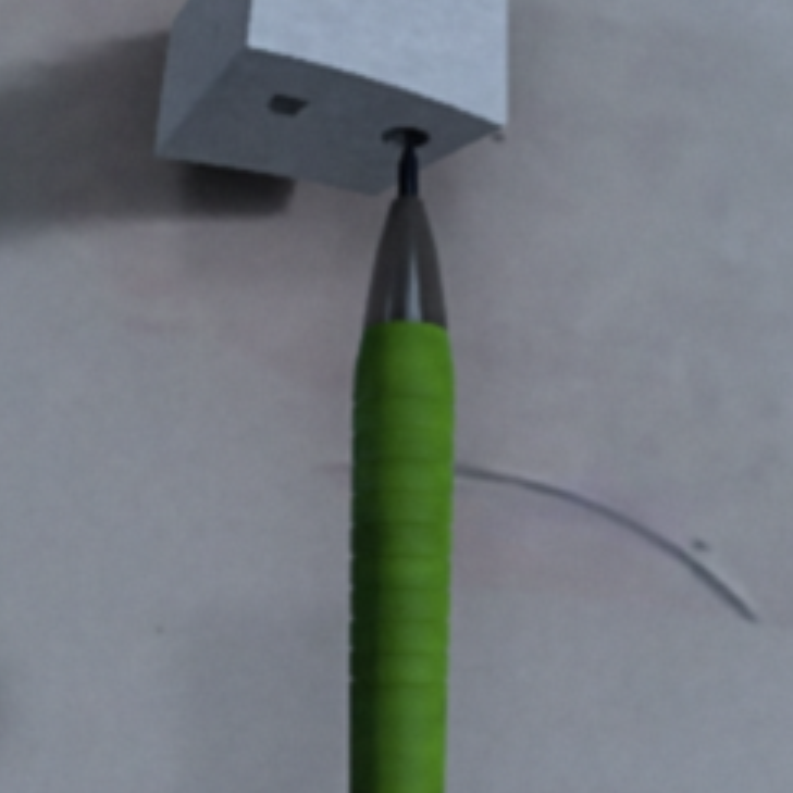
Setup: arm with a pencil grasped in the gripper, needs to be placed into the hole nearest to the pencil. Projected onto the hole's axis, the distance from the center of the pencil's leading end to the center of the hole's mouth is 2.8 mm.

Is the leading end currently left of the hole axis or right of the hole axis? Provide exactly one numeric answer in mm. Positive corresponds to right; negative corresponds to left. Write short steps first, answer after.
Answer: Leading end at x=409, y=140, hole at x=405, y=137
Gap along the axis ≈ 2.8 mm
Pushed straight in, it lands at x=410, y=120
Its miss has a component of 3.9 px right
Scale that way ≈ 9.96 px/mm
Offset = 3.9 / 9.96 = 0.4 mm
=> +0.4

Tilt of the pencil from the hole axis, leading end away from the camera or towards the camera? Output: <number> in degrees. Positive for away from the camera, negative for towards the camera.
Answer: +1

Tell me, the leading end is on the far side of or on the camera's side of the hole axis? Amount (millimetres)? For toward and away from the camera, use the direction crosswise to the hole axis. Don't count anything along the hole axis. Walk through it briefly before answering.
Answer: Leading end at x=409, y=140, hole at x=405, y=137
Gap along the axis ≈ 2.8 mm
Pushed straight in, it lands at x=410, y=120
Its miss has a component of 17.4 px towards the camera
Scale that way ≈ 4.36 px/mm
Offset = 17.4 / 4.36 = 4.0 mm
=> camera's side, 4.0 mm

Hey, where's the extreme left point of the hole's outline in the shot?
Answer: x=380, y=137

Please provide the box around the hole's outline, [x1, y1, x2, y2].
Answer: [381, 126, 430, 148]

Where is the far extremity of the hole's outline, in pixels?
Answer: x=405, y=148

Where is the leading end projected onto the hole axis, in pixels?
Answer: x=404, y=157
